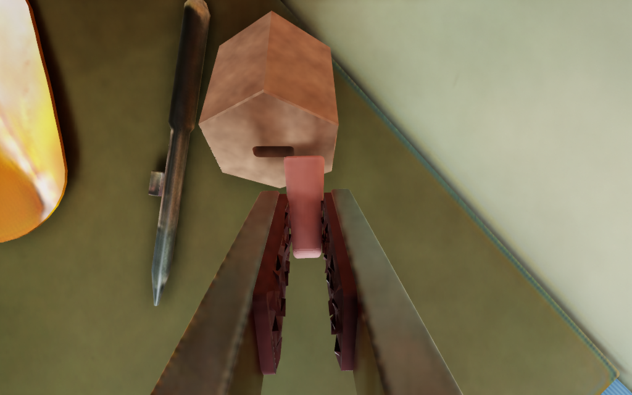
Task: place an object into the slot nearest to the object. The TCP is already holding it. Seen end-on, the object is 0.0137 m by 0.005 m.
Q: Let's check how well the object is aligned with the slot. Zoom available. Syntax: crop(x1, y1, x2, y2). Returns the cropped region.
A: crop(200, 110, 370, 280)
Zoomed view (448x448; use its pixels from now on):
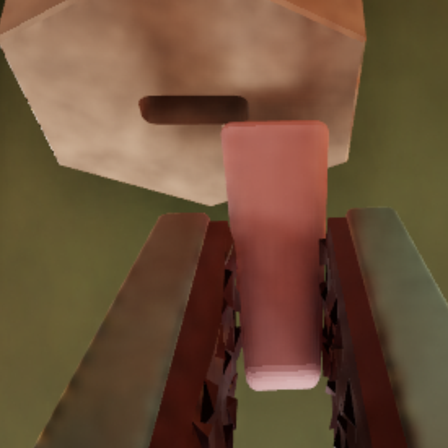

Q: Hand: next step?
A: Move the object 10.6 mm left and 3.9 mm to the far side. Then guide it straight in.

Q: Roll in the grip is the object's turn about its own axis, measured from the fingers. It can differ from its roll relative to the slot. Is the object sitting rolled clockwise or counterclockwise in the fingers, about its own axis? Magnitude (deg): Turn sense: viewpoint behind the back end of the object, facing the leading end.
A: 1.4° clockwise

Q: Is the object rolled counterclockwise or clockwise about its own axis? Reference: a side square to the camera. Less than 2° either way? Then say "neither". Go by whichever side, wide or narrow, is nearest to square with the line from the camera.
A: neither

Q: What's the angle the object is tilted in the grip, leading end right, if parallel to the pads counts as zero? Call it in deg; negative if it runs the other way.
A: -0.7
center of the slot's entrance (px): (194, 110)
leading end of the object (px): (274, 128)
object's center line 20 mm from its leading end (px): (279, 266)
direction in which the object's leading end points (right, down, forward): [-0.05, -0.87, 0.49]
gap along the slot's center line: 5.6 mm
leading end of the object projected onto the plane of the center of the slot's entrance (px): (274, 94)
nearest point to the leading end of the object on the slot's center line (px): (192, 143)
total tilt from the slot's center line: 1.0°
